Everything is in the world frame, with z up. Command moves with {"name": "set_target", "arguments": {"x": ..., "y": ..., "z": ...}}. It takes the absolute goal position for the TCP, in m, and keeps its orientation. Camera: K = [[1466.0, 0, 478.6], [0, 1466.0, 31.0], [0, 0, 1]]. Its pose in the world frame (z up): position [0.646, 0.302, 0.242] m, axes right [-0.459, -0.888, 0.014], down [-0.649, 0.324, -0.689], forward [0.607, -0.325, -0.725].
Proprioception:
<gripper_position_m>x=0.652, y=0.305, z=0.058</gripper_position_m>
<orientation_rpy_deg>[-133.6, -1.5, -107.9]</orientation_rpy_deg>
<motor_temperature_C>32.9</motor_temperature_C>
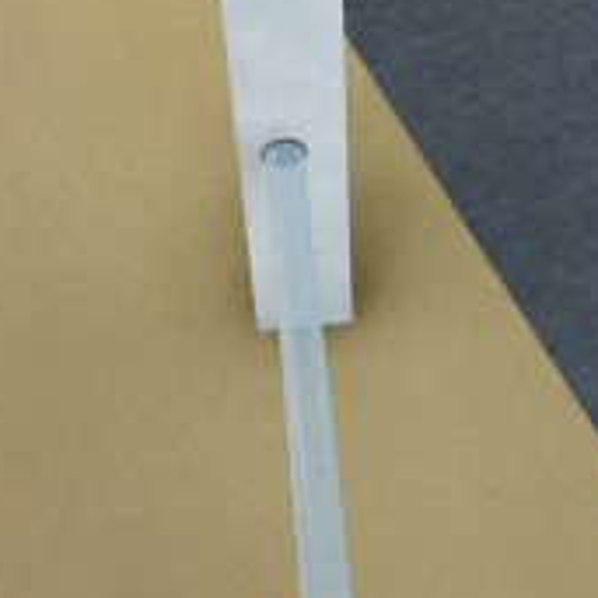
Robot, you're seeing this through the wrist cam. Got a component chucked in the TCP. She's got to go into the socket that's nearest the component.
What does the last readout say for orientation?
[-133.6, -1.5, -107.9]
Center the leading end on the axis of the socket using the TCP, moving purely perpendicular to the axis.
{"name": "set_target", "arguments": {"x": 0.652, "y": 0.305, "z": 0.054}}
